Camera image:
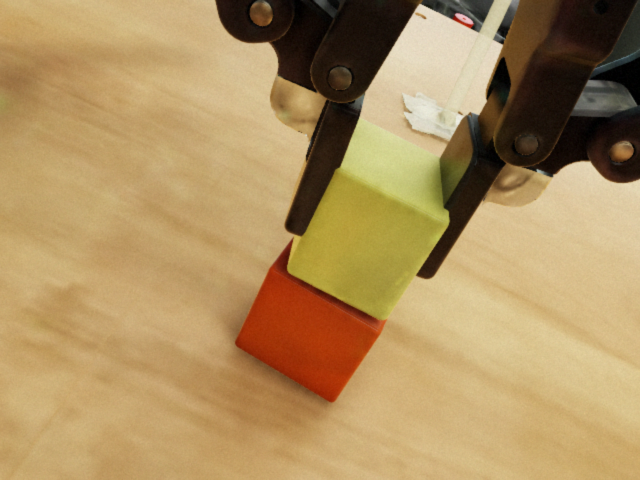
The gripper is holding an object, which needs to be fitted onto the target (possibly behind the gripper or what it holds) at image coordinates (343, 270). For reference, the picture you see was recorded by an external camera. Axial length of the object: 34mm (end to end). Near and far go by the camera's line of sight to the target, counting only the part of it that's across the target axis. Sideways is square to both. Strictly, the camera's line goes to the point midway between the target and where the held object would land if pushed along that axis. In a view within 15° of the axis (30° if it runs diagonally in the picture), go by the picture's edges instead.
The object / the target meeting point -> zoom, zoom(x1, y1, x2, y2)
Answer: zoom(200, 140, 480, 420)
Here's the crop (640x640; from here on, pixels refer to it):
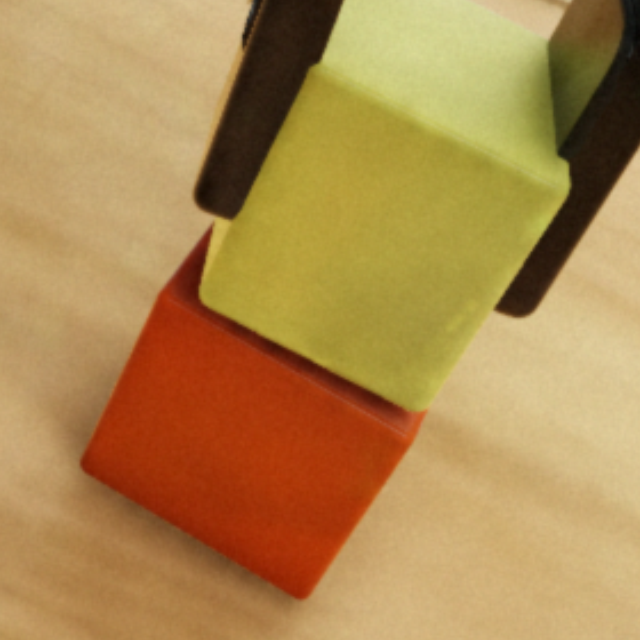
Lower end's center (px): (320,281)
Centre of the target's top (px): (327,298)
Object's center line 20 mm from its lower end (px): (388,153)
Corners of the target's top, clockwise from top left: (252,170), (479,303), (414,445), (156,292)
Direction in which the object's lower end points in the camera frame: [-0.35, 0.72, 0.60]
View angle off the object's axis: 52.0°
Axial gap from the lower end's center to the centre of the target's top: 1 mm
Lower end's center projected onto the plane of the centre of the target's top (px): (315,289)
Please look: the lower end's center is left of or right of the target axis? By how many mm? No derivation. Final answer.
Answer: 2 mm left
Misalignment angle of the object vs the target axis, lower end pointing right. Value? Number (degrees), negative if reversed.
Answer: 0.9
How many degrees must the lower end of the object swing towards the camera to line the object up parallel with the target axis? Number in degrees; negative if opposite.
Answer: -0.8
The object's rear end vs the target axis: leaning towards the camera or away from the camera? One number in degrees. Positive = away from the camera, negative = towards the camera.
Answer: 0.8
